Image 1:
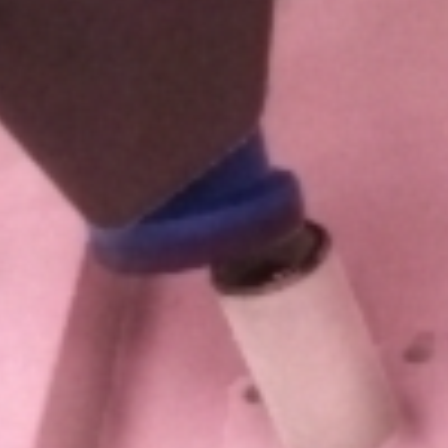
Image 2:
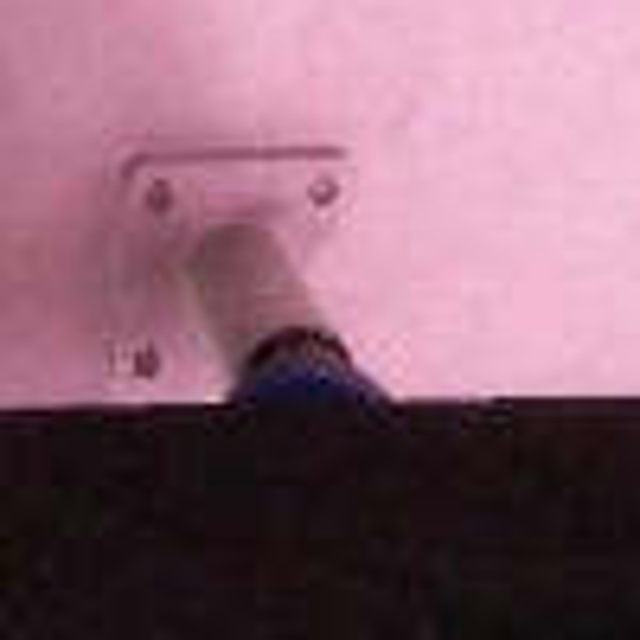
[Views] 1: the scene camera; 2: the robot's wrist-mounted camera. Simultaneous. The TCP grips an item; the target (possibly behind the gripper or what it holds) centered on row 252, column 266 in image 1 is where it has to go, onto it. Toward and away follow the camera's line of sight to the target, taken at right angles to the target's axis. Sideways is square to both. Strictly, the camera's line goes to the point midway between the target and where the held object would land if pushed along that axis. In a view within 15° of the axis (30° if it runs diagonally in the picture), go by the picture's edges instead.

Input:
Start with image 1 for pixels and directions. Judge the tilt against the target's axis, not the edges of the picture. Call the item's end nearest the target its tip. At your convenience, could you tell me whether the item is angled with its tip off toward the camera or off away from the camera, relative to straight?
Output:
Toward
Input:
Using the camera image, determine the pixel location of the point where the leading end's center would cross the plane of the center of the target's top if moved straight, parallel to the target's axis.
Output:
[212, 269]
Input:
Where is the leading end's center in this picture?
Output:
[200, 243]
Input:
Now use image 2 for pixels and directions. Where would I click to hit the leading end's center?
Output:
[308, 464]
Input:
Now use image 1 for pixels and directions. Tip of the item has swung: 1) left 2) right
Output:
1
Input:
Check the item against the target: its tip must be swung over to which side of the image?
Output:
Right
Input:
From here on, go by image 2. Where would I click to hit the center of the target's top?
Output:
[299, 390]
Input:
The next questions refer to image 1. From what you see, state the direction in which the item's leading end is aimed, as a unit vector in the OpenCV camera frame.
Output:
[0.23, 0.96, 0.14]
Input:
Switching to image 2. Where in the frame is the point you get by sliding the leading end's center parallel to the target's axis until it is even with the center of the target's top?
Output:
[298, 445]
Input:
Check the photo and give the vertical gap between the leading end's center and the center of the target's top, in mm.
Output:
2 mm
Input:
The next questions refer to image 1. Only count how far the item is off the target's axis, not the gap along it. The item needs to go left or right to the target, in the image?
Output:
Right
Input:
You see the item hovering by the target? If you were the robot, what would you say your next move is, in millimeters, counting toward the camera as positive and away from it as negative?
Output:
+1 mm
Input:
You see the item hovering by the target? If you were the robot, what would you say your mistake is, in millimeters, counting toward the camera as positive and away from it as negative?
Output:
-1 mm
